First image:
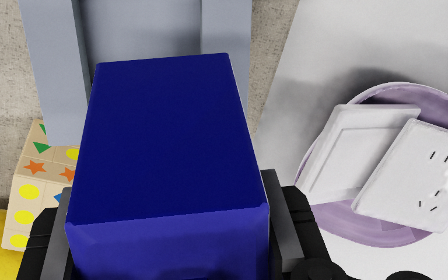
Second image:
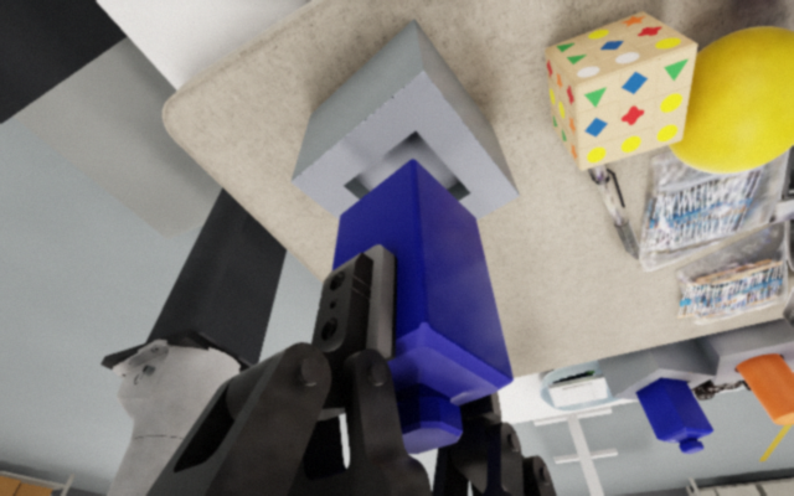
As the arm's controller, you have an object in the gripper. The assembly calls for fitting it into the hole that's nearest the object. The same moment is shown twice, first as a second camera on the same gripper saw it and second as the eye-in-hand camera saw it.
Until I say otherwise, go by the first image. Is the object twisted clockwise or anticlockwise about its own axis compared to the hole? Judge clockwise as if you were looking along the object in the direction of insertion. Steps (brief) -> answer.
Across its leading end, its midline runs from [106, 118] to [231, 107]
Matched to the hole, that would run from [105, 116] to [231, 110]
So it's rolled about 3° anticlockwise
Answer: Anticlockwise

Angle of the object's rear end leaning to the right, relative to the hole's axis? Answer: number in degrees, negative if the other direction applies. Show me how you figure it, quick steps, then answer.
Leading end at [169, 113]
50 mm back along its center line: [173, 206]
If it were straight, that would be at [171, 207]
The difference has a component of 2.0 px to the right
At about 3.6 px/mm, that's 2.0 / 3.6 = 0.6 mm
Its rear end leans asin(0.6 / 50) = 1° that way, so its leading end points to the left
Answer: 1

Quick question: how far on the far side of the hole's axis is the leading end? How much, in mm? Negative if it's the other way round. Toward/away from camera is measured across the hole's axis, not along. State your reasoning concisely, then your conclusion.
The first image: leading end at [169, 113], hole at [141, 52]
The second image: leading end at [408, 216], hole at [407, 189]
Let g be the gap along the axis, d the offset away from the first image's camera, and s the offset to the right in the first image
s ≈ 10.8 mm
In the first image it looks 20.4 mm out along the axis: 0.43 g + 0.9 d - 0.05 s = 20.4
In the second image it looks 12.2 mm out along the axis: 0.6 g - 0.41 d - 0.68 s = 12.2
Solving: g = 36.5 mm, d = 5.8 mm
Answer: 5.8
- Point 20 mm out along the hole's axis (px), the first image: [140, 75]
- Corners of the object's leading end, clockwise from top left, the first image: [95, 61], [229, 50], [232, 157], [115, 168]
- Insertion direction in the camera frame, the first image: [-0.10, -0.57, 0.82]
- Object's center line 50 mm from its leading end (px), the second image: [412, 307]
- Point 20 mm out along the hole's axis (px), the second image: [409, 213]
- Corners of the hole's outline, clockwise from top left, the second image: [342, 185], [415, 130], [471, 193], [401, 236]
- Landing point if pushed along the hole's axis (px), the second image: [405, 170]
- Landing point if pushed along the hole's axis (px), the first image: [168, 66]
